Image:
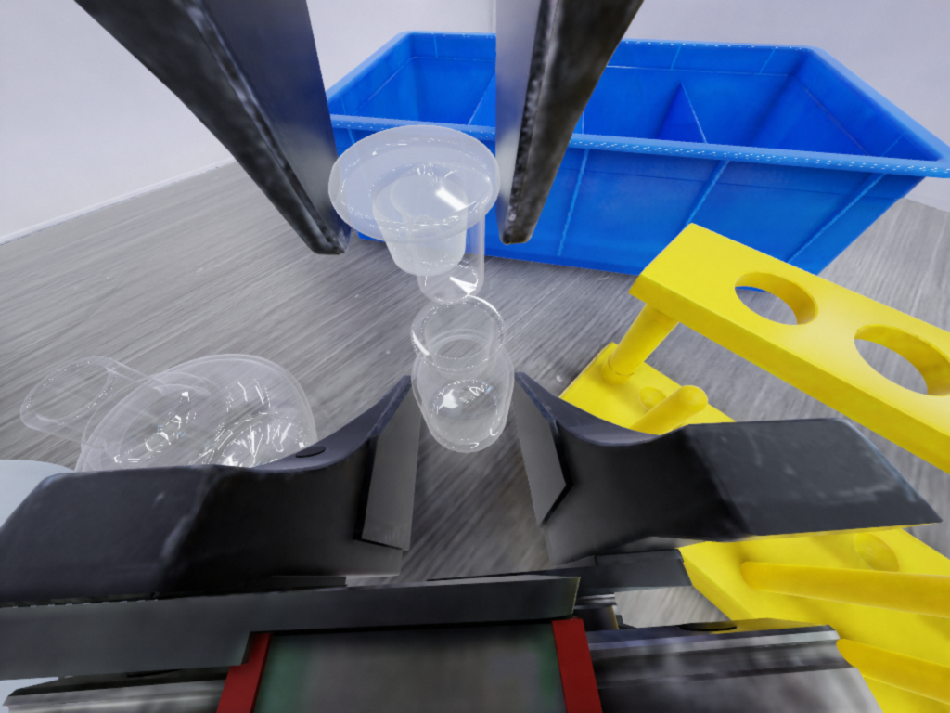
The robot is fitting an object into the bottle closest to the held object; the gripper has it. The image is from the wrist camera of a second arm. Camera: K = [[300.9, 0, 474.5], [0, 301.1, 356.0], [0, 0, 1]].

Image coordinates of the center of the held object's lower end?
[428, 247]
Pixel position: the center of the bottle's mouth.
[458, 328]
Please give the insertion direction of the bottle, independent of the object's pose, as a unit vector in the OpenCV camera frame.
[0.02, 0.53, 0.85]
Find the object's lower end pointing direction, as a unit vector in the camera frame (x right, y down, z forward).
[0.00, 0.46, 0.89]
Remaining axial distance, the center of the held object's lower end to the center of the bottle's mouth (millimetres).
25.7 mm
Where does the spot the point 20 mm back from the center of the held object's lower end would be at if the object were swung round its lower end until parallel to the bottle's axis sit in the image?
[415, 175]
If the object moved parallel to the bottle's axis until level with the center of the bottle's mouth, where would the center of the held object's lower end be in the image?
[438, 307]
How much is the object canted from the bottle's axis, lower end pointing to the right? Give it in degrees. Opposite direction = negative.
0
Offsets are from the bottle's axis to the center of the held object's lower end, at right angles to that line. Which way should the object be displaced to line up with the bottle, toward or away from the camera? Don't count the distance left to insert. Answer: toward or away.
toward
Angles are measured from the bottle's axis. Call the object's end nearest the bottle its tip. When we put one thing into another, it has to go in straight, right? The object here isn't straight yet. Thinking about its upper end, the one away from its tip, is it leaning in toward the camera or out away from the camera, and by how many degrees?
In toward the camera, 5 degrees.
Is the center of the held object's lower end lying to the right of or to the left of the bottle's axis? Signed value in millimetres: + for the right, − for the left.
-5.7
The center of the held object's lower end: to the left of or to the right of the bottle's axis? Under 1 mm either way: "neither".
left
